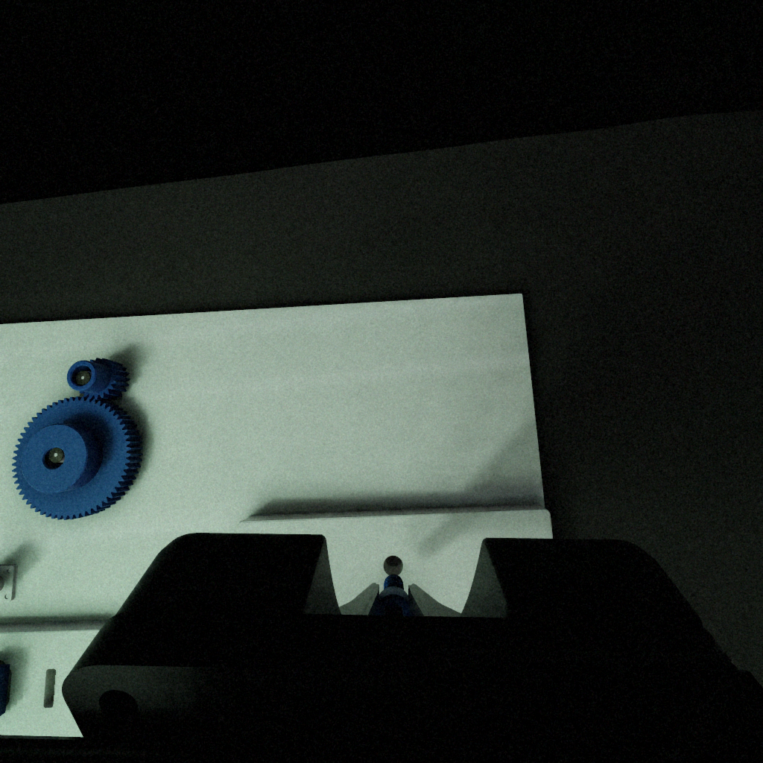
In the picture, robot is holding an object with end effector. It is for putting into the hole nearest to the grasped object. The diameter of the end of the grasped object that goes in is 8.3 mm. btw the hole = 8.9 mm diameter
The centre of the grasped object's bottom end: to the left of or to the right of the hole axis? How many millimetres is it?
Right, 0.4 mm
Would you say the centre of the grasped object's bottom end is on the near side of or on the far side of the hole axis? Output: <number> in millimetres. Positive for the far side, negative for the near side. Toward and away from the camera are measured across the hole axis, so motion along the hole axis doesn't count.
2.1
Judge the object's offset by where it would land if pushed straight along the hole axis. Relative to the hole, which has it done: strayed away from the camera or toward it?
away
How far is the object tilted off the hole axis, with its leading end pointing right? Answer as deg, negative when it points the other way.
-0.3
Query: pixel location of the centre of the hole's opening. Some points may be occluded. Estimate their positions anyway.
(393, 565)
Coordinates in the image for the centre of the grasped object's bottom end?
(393, 584)
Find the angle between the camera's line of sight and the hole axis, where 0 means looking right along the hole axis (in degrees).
16.4°
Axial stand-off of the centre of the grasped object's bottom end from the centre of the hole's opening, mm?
17.6 mm
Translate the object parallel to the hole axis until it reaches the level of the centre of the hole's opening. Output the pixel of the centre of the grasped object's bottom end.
(394, 570)
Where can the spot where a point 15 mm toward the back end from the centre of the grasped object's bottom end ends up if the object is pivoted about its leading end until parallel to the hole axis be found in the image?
(393, 598)
